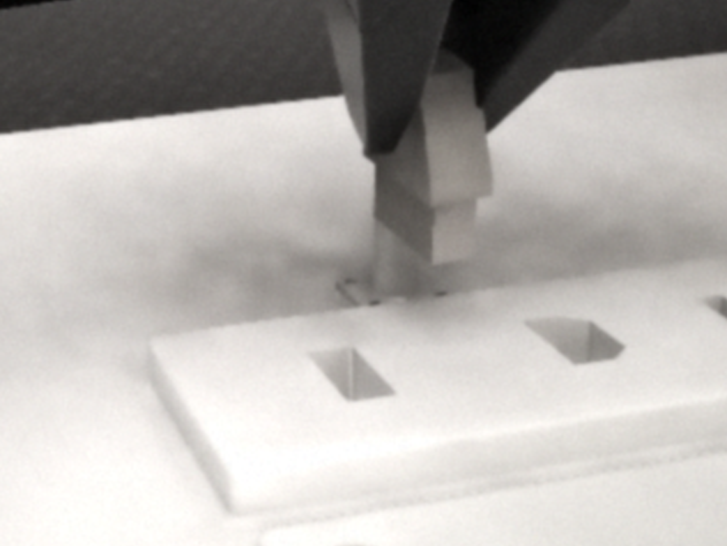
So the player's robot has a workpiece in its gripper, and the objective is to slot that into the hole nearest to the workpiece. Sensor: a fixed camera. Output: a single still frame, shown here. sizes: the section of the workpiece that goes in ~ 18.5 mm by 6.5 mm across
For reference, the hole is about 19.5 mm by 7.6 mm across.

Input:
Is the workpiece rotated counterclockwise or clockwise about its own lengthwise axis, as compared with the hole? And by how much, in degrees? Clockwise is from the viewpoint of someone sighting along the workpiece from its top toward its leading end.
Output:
counterclockwise, 5.8°
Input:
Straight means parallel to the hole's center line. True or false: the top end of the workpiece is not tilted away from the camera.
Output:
True
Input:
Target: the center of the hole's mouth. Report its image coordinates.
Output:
(350, 371)
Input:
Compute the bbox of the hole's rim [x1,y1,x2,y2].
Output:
[305, 344, 397, 401]
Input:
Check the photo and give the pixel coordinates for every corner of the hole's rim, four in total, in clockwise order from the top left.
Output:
(305, 351), (351, 344), (397, 393), (348, 401)
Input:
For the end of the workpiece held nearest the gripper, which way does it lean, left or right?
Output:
right
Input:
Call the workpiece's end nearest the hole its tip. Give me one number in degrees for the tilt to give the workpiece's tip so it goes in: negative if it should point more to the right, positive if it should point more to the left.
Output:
-1.5°
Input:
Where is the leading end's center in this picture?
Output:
(421, 236)
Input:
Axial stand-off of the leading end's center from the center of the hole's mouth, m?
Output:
0.0196 m
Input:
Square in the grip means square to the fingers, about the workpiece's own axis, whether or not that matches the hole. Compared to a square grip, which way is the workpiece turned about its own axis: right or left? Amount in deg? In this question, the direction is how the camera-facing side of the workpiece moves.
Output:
right, 7.0°
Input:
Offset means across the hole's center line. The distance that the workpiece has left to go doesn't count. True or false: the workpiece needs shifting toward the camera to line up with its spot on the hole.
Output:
True
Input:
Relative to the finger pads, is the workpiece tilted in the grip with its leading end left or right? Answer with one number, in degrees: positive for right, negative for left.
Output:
-0.1
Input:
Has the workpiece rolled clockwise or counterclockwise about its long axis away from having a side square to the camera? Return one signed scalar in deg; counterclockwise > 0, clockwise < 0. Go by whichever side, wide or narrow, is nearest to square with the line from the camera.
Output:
+29.0
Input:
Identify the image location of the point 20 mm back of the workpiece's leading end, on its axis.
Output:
(428, 103)
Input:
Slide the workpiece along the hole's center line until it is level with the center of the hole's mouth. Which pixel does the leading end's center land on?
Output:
(418, 360)
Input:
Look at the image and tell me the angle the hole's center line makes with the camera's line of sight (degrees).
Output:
66.2°
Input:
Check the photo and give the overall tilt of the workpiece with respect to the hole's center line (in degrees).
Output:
5.6°
